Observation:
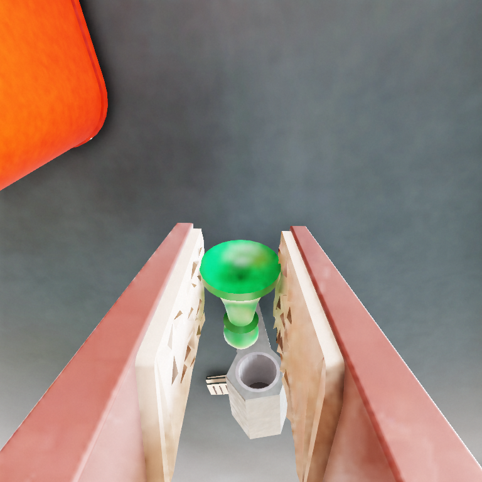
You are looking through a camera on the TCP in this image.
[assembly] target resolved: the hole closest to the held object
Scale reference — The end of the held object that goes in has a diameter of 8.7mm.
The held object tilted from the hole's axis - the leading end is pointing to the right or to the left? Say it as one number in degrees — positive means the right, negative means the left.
-4

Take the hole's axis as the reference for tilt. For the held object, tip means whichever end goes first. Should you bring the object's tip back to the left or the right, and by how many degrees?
The right, 4°

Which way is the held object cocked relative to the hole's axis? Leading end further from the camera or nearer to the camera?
further

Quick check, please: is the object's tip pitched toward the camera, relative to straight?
No

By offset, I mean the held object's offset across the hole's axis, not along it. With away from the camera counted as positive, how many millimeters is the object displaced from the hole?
-6.5 mm

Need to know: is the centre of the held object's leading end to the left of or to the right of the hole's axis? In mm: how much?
3.8 mm left

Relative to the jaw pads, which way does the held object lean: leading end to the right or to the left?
right
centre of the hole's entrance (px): (257, 370)
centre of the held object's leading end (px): (241, 341)
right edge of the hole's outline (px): (276, 368)
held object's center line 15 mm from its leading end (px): (240, 301)
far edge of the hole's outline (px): (255, 354)
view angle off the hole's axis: 34°
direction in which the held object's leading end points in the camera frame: [0.01, 0.80, 0.59]
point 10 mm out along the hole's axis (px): (255, 350)
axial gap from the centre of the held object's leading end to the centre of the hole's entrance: 22.8 mm
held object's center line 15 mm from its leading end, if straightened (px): (236, 298)
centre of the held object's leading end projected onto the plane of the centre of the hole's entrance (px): (247, 391)
